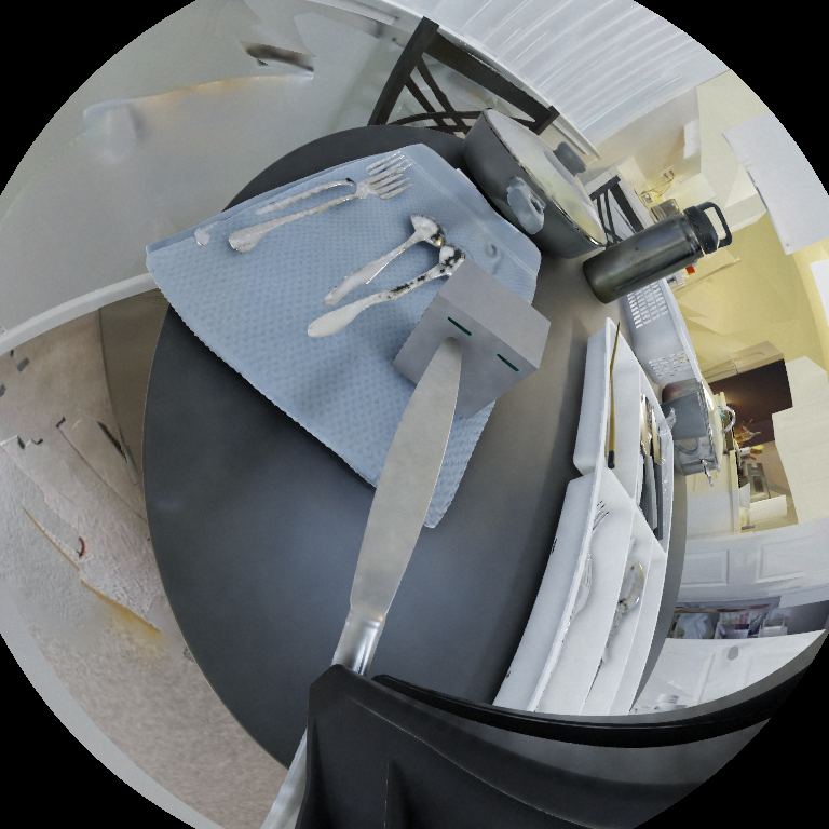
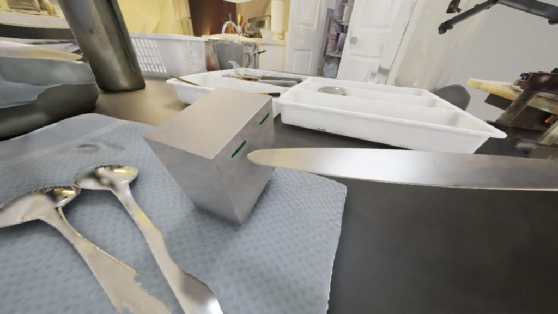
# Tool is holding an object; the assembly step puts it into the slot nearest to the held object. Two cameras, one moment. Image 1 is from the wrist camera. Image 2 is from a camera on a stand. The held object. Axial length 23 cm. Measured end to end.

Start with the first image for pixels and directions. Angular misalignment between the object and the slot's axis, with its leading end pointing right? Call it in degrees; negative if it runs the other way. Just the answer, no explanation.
-8
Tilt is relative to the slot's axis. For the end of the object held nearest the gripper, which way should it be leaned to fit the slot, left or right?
left
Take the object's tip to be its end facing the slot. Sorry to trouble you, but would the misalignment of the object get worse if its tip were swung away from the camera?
Yes
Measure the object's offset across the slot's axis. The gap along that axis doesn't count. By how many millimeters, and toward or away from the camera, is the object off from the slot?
5 mm away from the camera.
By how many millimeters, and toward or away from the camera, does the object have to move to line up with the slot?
5 mm toward the camera.
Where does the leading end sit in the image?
x=454, y=338
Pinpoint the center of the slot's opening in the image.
x=459, y=326
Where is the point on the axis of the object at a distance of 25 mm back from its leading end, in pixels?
x=443, y=374
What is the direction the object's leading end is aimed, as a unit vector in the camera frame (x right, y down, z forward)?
[0.26, -0.73, 0.63]
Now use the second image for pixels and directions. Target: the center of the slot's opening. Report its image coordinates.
x=239, y=148
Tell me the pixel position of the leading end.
x=247, y=155
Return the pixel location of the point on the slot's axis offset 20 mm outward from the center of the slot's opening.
x=278, y=160
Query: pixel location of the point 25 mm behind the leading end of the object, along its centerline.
x=296, y=159
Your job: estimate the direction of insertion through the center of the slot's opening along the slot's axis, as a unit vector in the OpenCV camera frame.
[-0.92, -0.26, 0.29]
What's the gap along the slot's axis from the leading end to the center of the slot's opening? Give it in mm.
3 mm
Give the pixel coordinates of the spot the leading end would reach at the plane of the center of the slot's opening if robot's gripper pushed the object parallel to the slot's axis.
x=242, y=154
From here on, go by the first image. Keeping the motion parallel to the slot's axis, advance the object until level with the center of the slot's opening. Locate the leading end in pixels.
x=456, y=335
